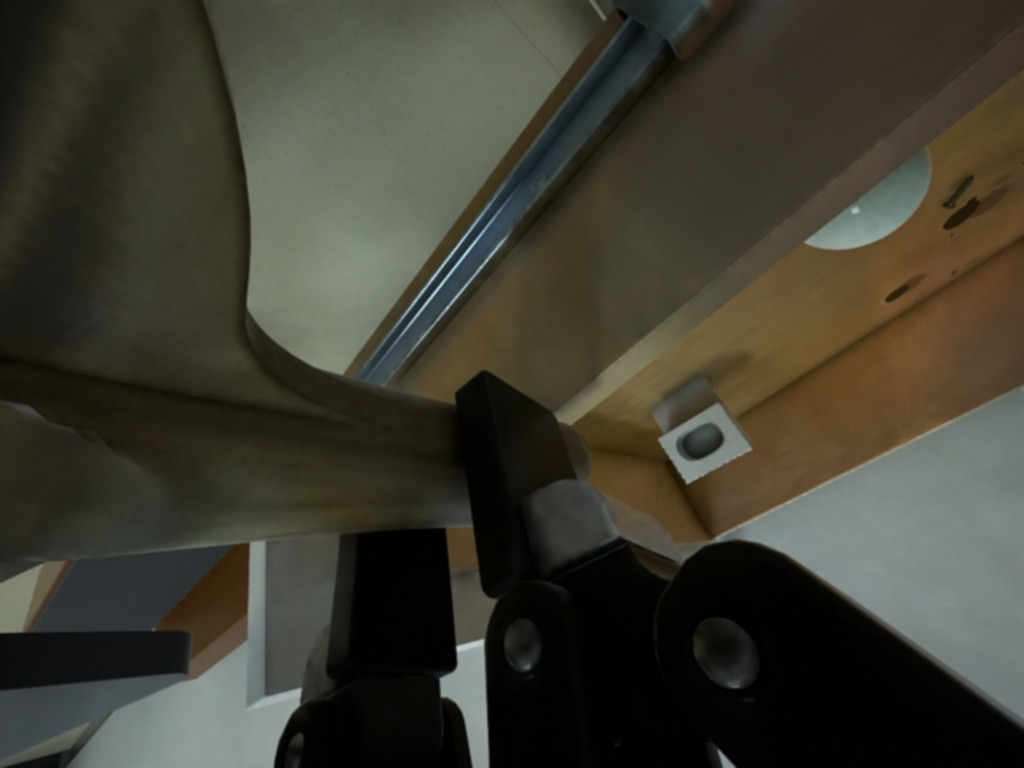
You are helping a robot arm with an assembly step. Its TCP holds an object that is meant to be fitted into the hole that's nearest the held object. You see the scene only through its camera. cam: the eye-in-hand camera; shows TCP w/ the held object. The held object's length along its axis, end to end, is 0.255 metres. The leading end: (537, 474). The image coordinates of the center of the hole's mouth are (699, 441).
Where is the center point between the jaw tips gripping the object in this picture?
(446, 442)
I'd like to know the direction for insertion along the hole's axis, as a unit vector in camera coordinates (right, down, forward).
[0.56, 0.08, 0.83]
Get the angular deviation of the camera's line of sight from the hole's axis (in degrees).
11
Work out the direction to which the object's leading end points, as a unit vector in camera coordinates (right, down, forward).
[0.54, 0.21, 0.81]
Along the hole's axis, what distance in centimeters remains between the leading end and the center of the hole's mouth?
Hard to tell when looking along the axis: roughly 21.20 to 24.70 cm. A side view would settle it.
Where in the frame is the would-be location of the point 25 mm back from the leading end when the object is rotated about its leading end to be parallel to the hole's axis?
(479, 486)
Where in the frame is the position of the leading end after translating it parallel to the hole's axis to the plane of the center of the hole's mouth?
(703, 442)
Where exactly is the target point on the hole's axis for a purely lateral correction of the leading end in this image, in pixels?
(528, 472)
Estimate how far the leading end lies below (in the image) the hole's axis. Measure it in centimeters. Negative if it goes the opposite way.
0.05
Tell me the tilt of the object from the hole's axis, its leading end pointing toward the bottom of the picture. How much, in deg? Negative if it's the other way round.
8
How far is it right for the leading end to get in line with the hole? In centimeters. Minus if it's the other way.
-0.30
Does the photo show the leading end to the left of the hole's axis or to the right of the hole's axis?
right
